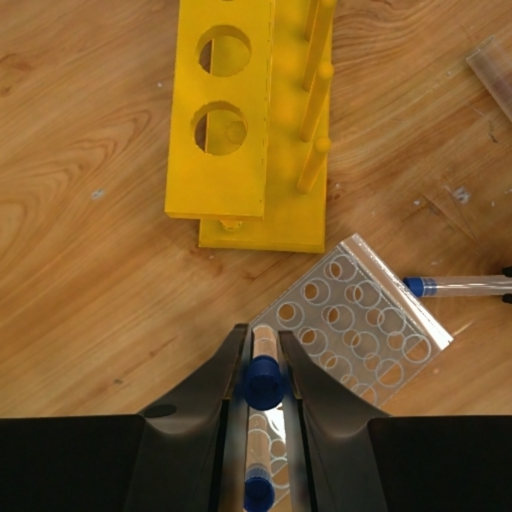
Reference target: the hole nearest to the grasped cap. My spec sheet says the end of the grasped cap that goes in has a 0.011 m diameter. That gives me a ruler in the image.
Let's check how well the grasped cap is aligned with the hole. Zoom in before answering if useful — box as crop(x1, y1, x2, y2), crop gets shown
crop(190, 310, 290, 410)
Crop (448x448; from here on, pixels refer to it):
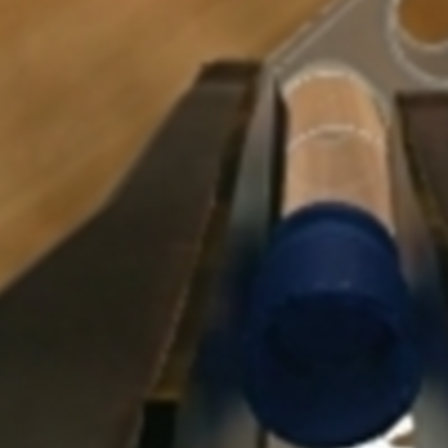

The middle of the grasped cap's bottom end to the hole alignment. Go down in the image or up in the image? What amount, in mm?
Up, 2.3 mm

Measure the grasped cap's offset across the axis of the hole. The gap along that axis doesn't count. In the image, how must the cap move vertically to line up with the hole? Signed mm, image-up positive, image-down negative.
+2.3 mm

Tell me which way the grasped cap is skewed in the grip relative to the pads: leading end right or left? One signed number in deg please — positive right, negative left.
0
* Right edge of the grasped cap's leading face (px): (399, 256)
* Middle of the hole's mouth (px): (337, 193)
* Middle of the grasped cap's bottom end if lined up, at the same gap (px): (338, 226)
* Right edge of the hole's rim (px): (401, 193)
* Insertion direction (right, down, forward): [0.02, 0.08, 1.00]
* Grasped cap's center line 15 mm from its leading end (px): (329, 359)
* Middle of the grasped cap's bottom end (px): (330, 255)
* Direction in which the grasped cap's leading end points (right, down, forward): [0.03, -0.19, 0.98]
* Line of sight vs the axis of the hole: 10°

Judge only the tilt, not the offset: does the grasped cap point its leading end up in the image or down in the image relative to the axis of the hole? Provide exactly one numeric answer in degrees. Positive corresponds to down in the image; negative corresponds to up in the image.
-16
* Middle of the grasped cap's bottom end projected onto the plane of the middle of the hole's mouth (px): (330, 219)

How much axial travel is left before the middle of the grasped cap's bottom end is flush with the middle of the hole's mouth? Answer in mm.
Unclear when looking along the axis: probably 4 to 20 mm. A look from the side would help.
